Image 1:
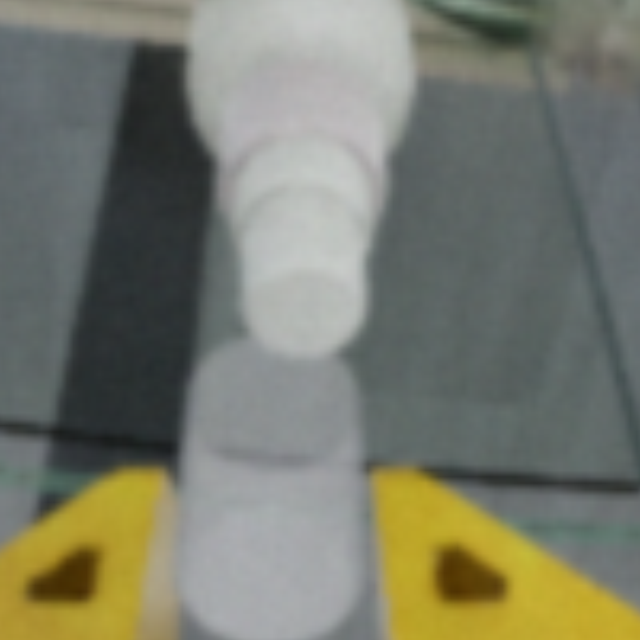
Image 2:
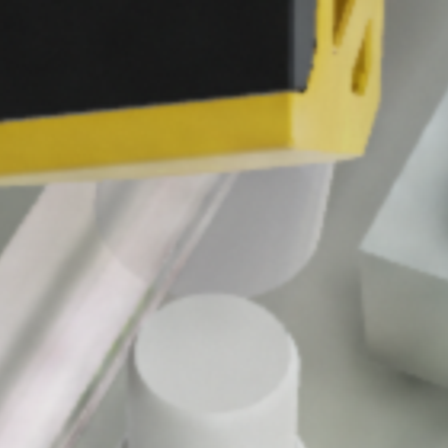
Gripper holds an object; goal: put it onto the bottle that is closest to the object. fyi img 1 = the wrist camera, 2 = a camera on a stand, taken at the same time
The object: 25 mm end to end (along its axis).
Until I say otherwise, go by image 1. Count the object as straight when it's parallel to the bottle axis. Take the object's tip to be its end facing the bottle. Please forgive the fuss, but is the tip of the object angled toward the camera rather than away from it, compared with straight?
No

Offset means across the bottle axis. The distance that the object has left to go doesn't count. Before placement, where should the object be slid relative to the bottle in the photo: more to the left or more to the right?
It should be slid more to the right.

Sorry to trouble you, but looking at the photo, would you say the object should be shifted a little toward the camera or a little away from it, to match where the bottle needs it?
toward

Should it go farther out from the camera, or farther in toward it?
Farther in toward the camera, 1.6 mm.
